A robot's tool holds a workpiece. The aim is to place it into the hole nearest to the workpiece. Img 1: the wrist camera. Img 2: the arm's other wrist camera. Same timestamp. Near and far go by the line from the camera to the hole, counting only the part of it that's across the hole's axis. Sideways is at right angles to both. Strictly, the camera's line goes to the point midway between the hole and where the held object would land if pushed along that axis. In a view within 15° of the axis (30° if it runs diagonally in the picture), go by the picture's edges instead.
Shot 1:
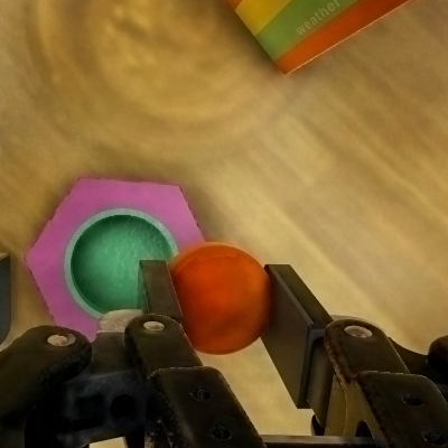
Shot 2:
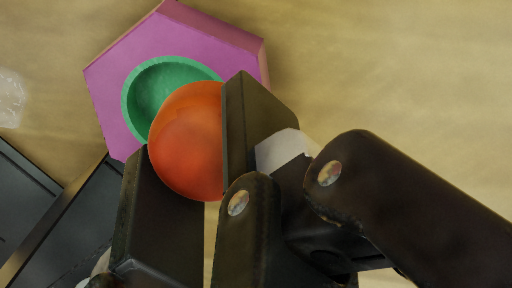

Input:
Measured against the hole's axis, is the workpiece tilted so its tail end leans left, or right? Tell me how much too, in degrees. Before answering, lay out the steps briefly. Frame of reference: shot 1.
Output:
Leading end at [210, 293]
10 mm back along its center line: [218, 300]
If it were straight, that would be at [216, 300]
The difference has a component of 1.8 px right
At about 3.79 px/mm, that's 1.8 / 3.79 = 0.5 mm
Its tail end leans asin(0.5 / 10) = 3° that way, so its leading end points left
So: Right, 3°
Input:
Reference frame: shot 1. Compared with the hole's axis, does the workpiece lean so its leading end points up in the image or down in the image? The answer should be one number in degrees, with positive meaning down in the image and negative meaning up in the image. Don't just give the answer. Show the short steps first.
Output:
Leading end at [210, 293]
10 mm back along its center line: [218, 300]
If it were straight, that would be at [216, 300]
The difference has a component of 0.4 px down in the image
At about 3.73 px/mm, that's 0.4 / 3.73 = 0.1 mm
Its tail end leans asin(0.1 / 10) = 1° that way, so its leading end points up in the image
So: -1
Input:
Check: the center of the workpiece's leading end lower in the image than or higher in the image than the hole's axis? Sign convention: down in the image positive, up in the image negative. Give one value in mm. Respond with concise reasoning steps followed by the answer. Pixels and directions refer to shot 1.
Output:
Leading end at [210, 293], hole at [122, 266]
Gap along the axis ≈ 34.8 mm
Pushed straight in, it lands at [191, 275]
Its miss has a component of 9.1 px down in the image
Scale that way ≈ 2.93 px/mm
Offset = 9.1 / 2.93 = 3.1 mm
So: 3.1
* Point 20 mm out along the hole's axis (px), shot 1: [124, 274]
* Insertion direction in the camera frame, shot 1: [0.03, -0.06, 1.00]
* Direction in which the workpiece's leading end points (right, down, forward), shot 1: [-0.02, -0.07, 1.00]
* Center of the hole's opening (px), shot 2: [178, 111]
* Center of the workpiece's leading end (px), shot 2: [212, 131]
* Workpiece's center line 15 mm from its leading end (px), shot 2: [202, 161]
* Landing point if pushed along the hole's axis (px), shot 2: [234, 76]
